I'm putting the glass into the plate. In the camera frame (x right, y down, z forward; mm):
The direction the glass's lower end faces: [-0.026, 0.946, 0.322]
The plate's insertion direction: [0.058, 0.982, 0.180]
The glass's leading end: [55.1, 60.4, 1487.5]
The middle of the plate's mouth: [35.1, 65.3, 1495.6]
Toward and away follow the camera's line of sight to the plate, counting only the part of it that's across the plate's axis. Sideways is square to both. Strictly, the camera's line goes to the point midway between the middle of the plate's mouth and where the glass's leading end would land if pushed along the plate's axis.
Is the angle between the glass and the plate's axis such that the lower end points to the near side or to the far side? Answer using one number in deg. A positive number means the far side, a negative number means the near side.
8

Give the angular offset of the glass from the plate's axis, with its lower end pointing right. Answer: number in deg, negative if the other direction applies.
-5

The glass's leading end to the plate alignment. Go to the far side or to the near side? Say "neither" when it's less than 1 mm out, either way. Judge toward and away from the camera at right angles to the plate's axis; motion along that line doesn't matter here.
far side

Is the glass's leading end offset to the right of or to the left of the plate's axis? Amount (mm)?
right, 20.5 mm
